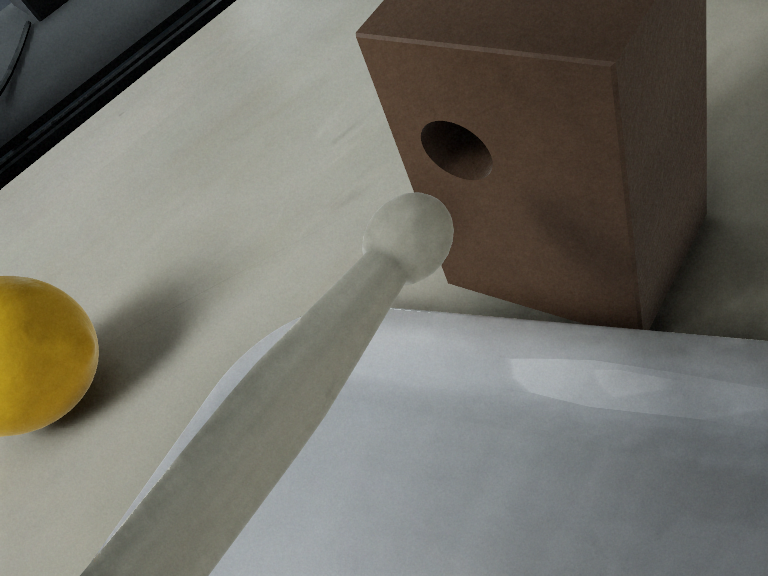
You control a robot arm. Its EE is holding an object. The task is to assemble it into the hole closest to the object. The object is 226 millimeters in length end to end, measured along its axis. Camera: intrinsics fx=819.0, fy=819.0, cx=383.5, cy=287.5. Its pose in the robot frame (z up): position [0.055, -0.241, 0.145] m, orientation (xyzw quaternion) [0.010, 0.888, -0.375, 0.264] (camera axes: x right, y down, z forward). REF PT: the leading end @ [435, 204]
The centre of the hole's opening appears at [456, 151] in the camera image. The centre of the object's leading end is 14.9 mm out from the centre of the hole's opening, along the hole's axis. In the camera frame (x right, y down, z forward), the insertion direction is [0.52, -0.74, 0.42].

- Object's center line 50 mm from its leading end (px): [270, 415]
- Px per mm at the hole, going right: 5.1
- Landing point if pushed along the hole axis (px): [473, 149]
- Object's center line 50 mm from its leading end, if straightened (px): [279, 425]
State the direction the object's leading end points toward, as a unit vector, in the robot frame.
[-0.41, -0.91, -0.06]
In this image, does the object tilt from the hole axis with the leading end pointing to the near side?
No
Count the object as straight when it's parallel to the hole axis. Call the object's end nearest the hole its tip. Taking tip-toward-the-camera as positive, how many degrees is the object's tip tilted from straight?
-2 degrees
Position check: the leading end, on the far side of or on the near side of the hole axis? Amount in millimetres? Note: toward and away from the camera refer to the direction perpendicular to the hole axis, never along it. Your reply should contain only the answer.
Near side, 3.6 mm
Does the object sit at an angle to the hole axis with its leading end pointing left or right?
Right
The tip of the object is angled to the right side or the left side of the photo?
It is angled to the right side.
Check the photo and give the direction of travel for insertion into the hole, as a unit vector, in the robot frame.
[-0.41, -0.91, 0.00]
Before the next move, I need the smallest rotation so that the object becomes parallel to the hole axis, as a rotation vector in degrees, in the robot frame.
[-3, 1, 0]
